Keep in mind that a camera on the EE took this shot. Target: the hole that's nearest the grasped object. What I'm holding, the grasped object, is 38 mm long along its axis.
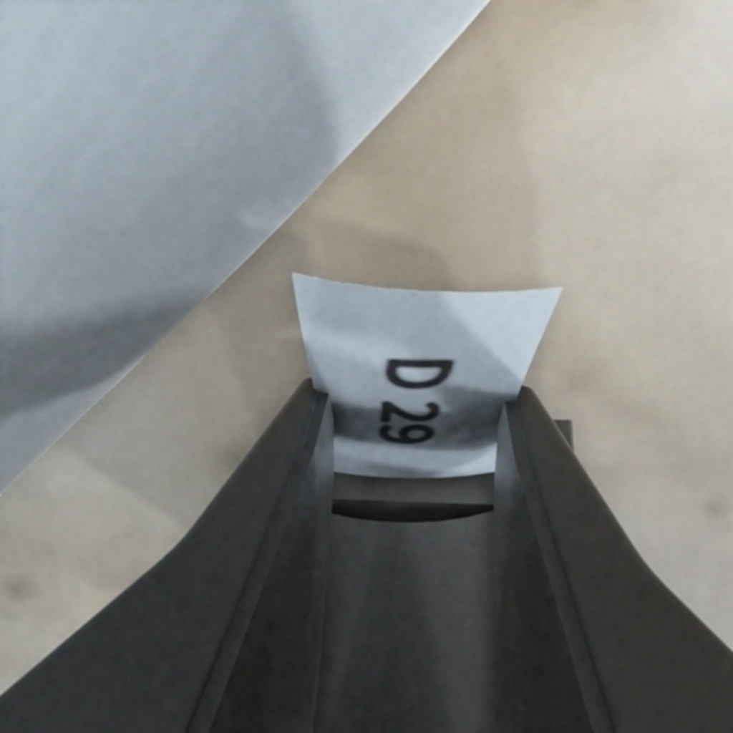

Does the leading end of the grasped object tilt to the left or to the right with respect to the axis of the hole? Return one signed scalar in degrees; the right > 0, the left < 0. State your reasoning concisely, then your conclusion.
Leading end at [410, 475]
30 mm back along its center line: [425, 340]
If it were straight, that would be at [396, 335]
The difference has a component of 28.2 px to the right
At about 12.65 px/mm, that's 28.2 / 12.65 = 2.2 mm
Its back end leans asin(2.2 / 30) = 4° that way, so its leading end points to the left
Final answer: -4

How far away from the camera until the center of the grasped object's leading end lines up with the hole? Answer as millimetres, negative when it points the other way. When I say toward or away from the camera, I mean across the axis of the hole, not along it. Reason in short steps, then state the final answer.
Leading end at [410, 475], hole at [406, 511]
Gap along the axis ≈ 1.7 mm
Pushed straight in, it lands at [411, 481]
Its miss has a component of 30.2 px further from the camera
Scale that way ≈ 8.6 px/mm
Offset = 30.2 / 8.6 = 3.5 mm
Final answer: -3.5

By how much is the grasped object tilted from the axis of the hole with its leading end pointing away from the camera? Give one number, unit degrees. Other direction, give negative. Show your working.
If it were straight, the grasped object would be seen about 22° from end-on
It's seen about 21° from end-on
Its back end leans 22 - 21 = 1° nearer to the camera, so its leading end points further from the camera
Final answer: +1

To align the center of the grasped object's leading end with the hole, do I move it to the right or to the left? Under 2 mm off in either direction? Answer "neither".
neither

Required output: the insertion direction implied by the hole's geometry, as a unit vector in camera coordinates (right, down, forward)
[0.08, 0.48, 0.87]

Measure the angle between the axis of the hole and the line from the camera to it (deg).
19

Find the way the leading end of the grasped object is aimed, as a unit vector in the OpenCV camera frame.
[0.01, 0.47, 0.88]
